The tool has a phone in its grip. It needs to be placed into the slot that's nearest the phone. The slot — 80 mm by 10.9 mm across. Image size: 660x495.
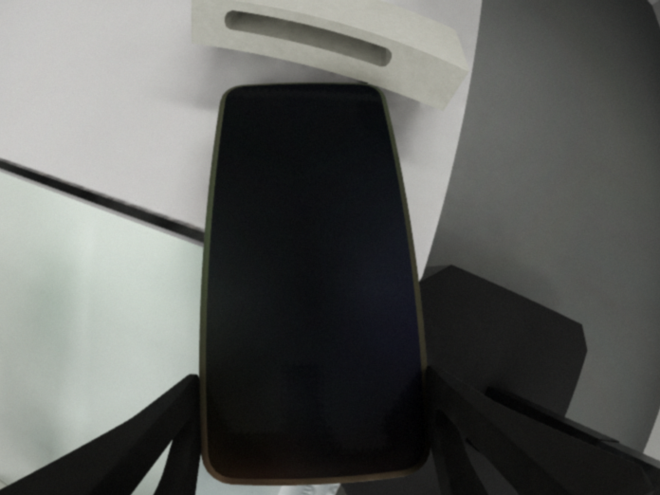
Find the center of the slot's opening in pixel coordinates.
[307, 35]
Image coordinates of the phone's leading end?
[303, 85]
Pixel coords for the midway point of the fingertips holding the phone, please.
[313, 387]
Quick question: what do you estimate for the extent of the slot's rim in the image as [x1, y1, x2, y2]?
[224, 9, 394, 68]
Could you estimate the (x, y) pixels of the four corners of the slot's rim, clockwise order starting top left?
[225, 9], [394, 50], [386, 68], [224, 28]
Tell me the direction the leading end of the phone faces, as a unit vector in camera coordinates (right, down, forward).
[-0.03, -0.96, 0.29]
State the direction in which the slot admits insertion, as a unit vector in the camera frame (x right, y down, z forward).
[0.18, -0.89, 0.42]
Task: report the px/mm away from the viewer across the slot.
1.8
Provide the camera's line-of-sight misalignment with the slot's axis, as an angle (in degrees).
27°
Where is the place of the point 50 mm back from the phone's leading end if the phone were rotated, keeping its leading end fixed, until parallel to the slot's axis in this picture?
[278, 156]
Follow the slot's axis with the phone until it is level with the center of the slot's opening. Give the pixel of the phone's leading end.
[307, 73]
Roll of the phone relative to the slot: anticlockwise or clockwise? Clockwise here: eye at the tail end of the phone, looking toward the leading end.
anticlockwise
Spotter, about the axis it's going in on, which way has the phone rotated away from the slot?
Counterclockwise
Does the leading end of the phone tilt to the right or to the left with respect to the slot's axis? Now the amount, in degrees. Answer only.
left, 14°
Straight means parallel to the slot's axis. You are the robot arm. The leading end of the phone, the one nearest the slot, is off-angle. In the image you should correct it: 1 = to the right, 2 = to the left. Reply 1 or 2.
1
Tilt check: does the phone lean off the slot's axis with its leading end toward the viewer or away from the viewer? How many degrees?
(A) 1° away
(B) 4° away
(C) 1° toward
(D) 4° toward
D
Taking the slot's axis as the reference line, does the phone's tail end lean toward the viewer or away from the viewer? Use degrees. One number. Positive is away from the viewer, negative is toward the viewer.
4
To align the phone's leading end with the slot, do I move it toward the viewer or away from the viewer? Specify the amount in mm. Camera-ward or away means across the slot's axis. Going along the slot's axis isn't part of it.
toward, 21.3 mm
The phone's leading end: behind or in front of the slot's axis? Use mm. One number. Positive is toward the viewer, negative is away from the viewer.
-21.3
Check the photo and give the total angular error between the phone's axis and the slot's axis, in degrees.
15°
